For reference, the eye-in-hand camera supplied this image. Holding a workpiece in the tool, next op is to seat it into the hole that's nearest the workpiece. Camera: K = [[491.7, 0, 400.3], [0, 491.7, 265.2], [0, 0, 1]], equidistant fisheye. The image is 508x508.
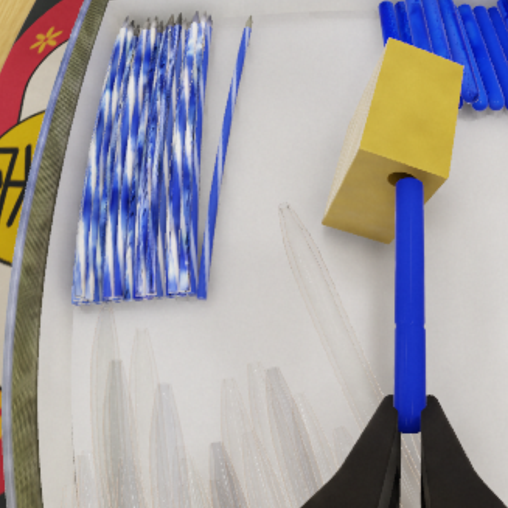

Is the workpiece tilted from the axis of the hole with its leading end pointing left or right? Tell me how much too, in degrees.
10° left
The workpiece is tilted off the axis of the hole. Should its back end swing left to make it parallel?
yes
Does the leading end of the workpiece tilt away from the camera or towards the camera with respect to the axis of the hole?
towards
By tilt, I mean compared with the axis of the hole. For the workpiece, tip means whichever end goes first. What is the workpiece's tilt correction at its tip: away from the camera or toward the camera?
The tip needs 2° away from the camera.
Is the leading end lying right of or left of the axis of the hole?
right
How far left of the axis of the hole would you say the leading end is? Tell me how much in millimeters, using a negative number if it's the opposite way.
-1.7
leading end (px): (409, 184)
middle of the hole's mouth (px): (402, 180)
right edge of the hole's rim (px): (418, 183)
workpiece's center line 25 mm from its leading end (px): (409, 286)
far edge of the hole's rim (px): (401, 188)
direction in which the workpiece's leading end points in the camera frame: [0.00, -0.94, 0.34]
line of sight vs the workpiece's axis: 61°
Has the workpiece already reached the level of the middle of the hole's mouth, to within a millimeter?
yes
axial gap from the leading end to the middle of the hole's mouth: 0.6 mm
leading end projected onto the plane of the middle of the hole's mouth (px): (409, 182)
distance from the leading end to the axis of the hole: 1.7 mm
